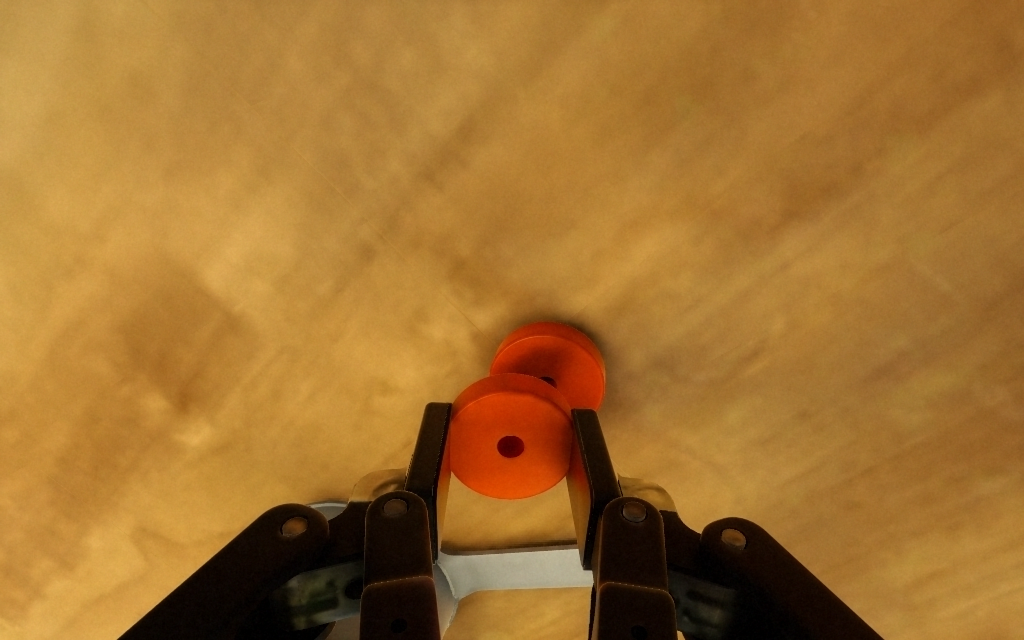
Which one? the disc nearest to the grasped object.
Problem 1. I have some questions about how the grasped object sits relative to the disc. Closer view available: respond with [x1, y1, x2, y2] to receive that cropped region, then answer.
[320, 230, 640, 550]
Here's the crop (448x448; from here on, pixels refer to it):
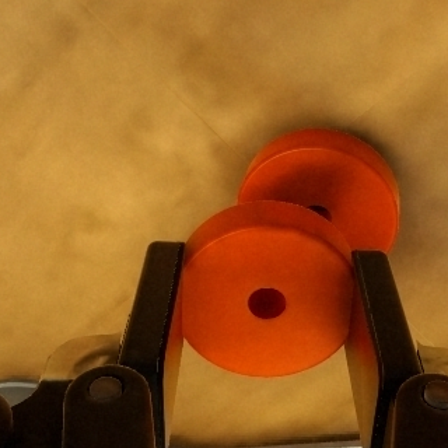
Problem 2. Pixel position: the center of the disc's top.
x=315, y=219
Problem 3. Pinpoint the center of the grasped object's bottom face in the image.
x=266, y=275
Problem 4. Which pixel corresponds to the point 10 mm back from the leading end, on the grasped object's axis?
x=266, y=306
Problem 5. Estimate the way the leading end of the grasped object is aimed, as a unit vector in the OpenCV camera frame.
[-0.01, -0.42, 0.91]
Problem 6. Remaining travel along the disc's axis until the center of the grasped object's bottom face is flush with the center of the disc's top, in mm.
18.6 mm
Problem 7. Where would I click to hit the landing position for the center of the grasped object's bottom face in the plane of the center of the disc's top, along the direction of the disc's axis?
x=280, y=226
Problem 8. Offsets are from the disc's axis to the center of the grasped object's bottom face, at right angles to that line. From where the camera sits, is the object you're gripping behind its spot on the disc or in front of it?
Behind
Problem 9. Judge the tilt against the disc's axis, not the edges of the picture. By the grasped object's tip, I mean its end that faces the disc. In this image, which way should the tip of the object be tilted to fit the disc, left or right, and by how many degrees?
Right, 10 degrees
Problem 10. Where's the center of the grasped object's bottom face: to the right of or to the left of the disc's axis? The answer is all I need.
Left
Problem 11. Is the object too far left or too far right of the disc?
left
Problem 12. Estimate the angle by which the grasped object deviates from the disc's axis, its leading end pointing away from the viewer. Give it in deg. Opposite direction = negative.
2
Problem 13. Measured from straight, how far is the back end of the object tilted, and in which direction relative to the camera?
2°, toward the camera
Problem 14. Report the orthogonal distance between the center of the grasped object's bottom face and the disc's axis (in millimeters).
8.4 mm
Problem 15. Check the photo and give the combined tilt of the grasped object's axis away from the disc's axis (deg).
10°
